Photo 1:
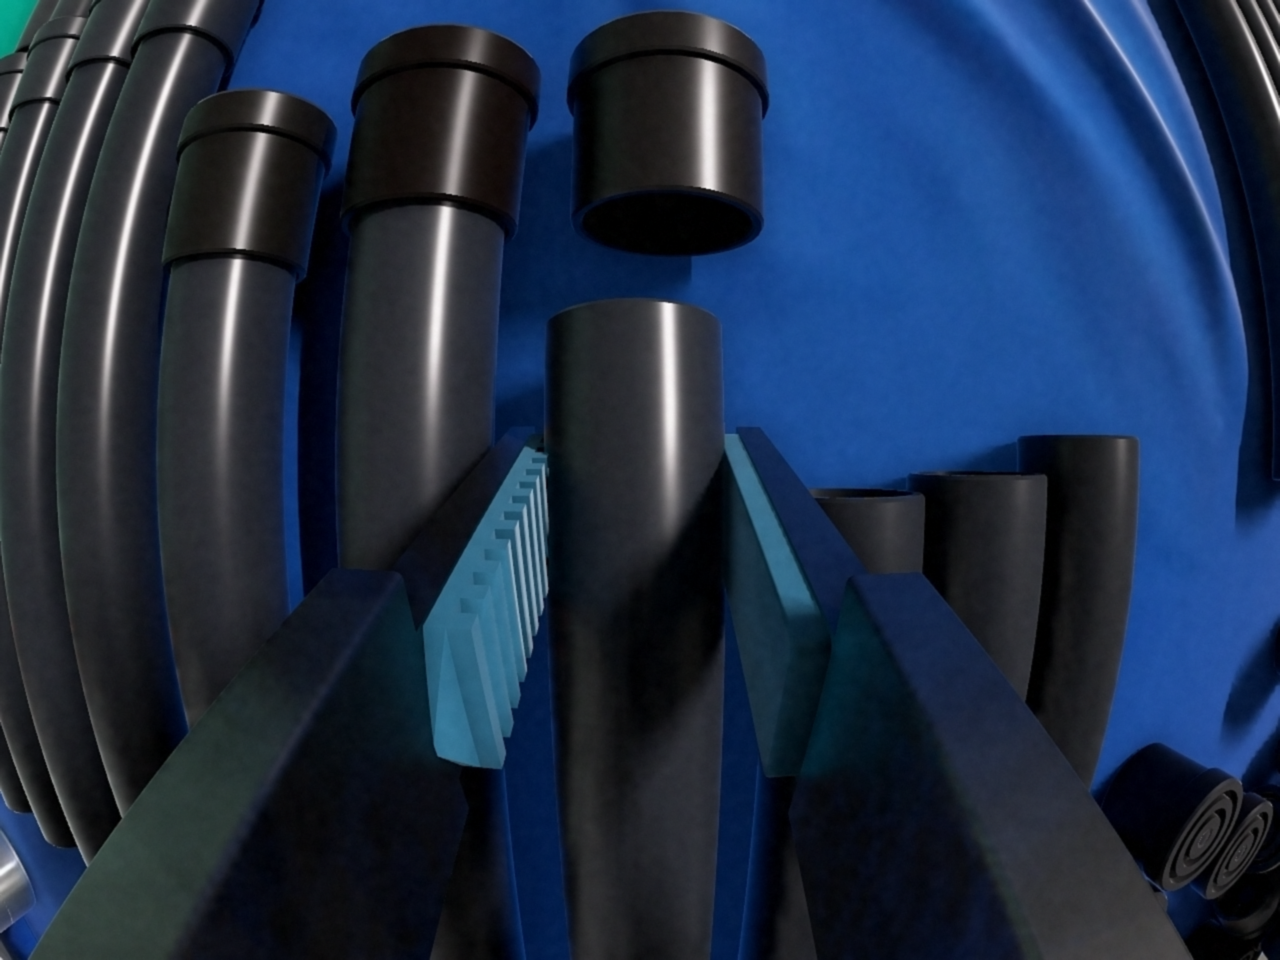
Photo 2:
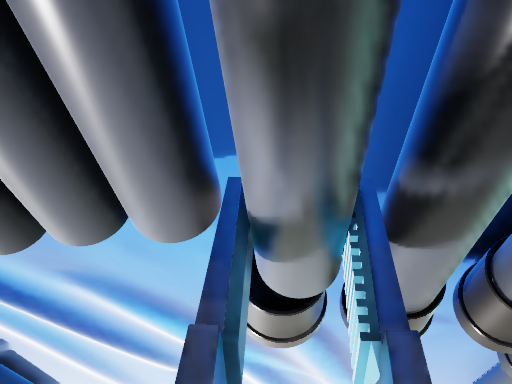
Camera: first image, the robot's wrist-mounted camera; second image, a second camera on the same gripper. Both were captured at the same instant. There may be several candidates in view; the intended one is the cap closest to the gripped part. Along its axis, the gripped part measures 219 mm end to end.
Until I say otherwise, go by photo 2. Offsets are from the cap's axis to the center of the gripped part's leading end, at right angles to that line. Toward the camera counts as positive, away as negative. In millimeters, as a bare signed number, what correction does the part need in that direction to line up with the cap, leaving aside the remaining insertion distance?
-2

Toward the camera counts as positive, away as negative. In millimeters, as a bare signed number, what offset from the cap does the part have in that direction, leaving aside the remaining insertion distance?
2

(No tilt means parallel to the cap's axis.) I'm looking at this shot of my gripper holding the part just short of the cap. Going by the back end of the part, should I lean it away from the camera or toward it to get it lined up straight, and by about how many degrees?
Away from the camera, 4.3°

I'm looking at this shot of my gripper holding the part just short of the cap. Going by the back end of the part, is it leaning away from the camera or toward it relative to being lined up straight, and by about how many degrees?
Toward the camera, 4.3°

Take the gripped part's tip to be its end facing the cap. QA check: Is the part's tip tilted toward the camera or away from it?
The tip is tilted 4.3° away from the camera.

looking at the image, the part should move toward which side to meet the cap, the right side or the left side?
the left side

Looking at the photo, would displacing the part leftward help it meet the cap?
Yes

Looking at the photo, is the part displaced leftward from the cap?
No
